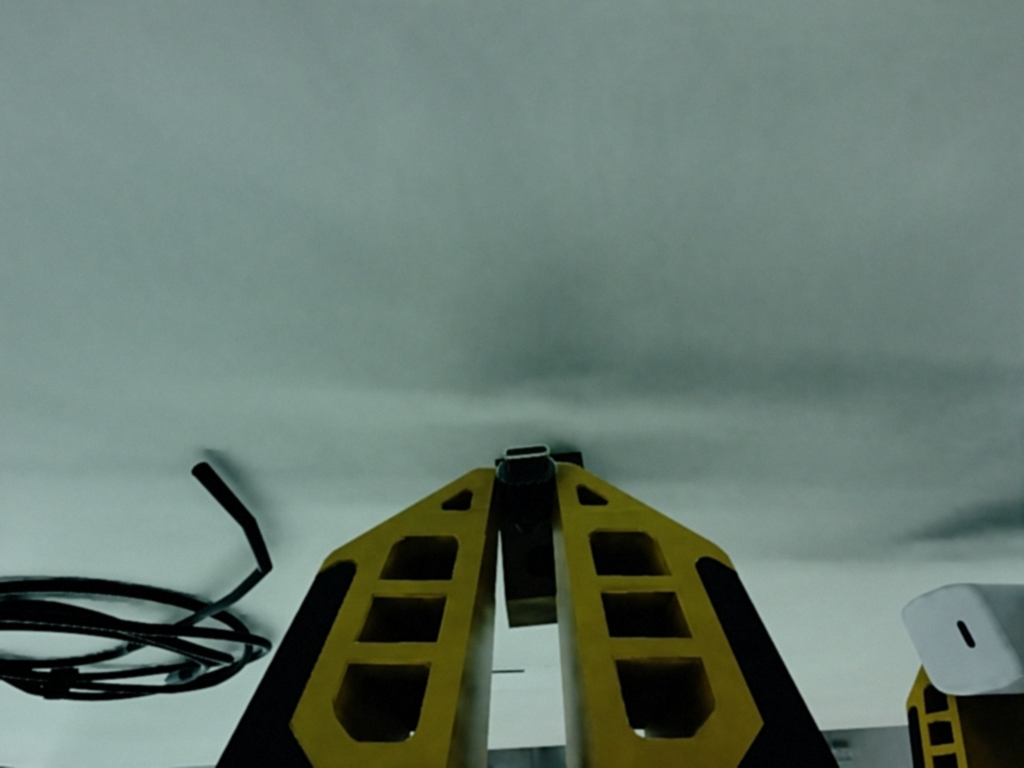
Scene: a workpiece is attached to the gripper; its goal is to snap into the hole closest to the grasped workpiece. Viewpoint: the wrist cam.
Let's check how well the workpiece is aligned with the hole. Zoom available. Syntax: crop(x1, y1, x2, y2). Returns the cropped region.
crop(410, 420, 620, 630)
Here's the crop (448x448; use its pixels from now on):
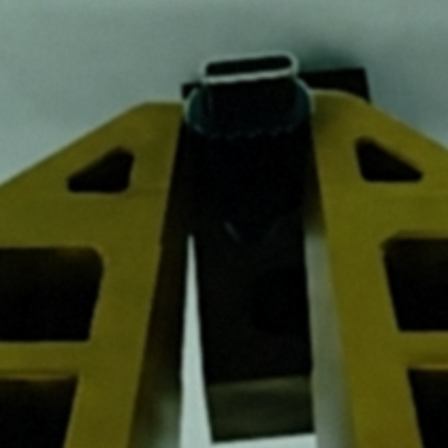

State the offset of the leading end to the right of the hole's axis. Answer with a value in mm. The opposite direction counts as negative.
-5.8

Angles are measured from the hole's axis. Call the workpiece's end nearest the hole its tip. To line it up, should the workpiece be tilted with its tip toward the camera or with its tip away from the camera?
Tilt it 2° with its tip toward the camera.

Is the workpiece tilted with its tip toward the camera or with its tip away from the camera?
It's tilted 2° with its tip away from the camera.

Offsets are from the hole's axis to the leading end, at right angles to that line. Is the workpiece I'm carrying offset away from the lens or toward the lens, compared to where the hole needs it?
It's offset away from the lens.

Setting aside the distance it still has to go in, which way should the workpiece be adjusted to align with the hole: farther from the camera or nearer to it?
Nearer

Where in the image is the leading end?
(252, 224)

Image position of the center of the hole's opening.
(303, 298)

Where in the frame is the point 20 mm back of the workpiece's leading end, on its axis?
(250, 141)

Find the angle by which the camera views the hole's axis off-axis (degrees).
20

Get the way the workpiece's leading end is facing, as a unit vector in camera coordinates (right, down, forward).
[0.03, 0.60, 0.80]

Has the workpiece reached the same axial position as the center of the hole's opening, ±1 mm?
No

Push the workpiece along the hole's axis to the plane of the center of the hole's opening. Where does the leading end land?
(253, 269)

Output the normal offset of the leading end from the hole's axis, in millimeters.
6.6
